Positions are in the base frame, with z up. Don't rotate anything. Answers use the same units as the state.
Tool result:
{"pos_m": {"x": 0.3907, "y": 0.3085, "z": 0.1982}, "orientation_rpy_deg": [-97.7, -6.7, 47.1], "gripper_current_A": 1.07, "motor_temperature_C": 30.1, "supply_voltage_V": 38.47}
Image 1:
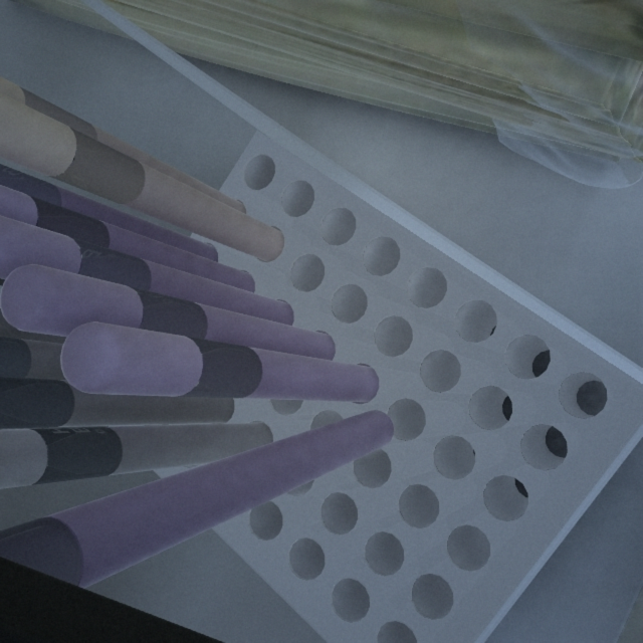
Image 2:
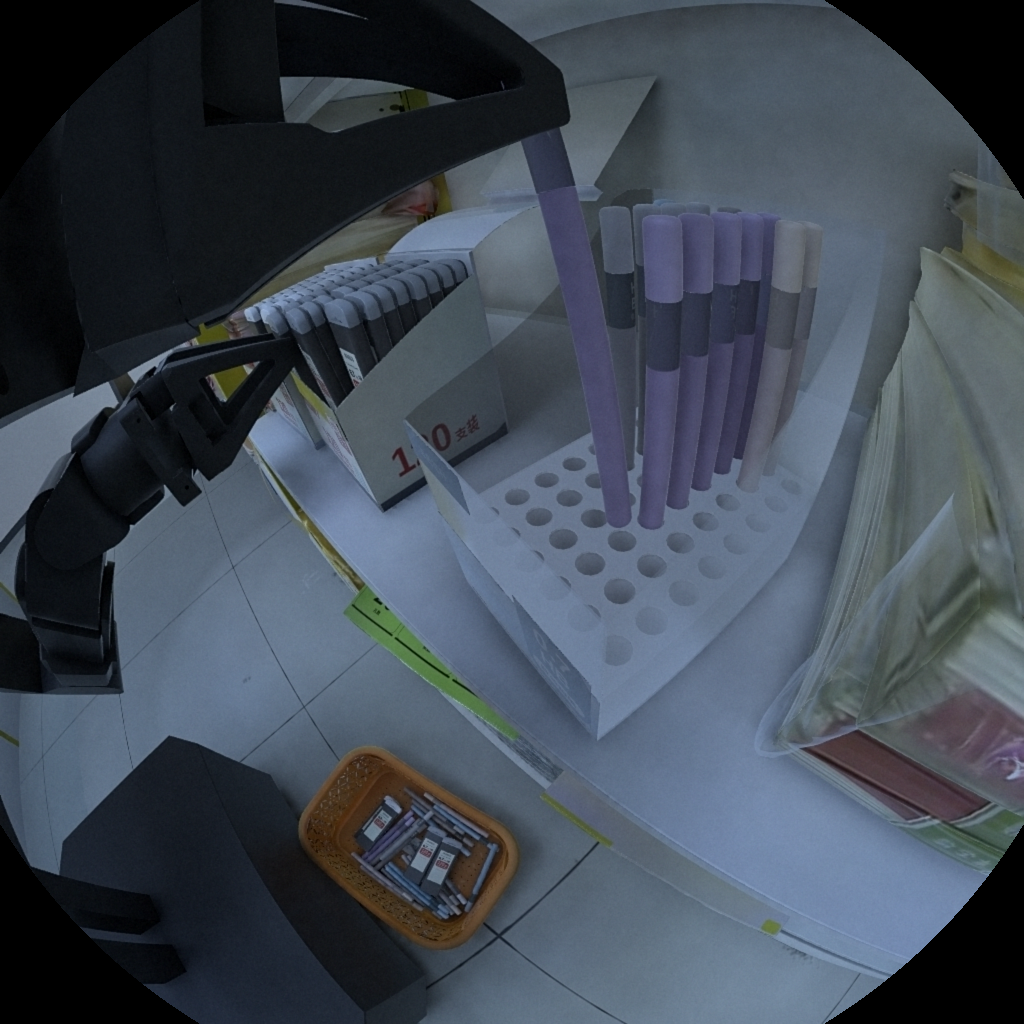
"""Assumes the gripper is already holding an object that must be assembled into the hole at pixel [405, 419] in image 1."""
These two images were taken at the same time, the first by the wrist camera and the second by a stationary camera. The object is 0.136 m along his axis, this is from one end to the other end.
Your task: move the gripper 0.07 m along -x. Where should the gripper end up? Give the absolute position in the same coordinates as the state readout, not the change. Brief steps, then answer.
Now at {"x": 0.3907, "y": 0.3085, "z": 0.1982}
Move by {"x": -0.0700, "y": 0.0000, "z": 0.0000}
x: 0.3907 - 0.0700 = 0.3207
y: 0.3085 + 0.0000 = 0.3085
z: 0.1982 + 0.0000 = 0.1982
Final answer: {"x": 0.3207, "y": 0.3085, "z": 0.1982}
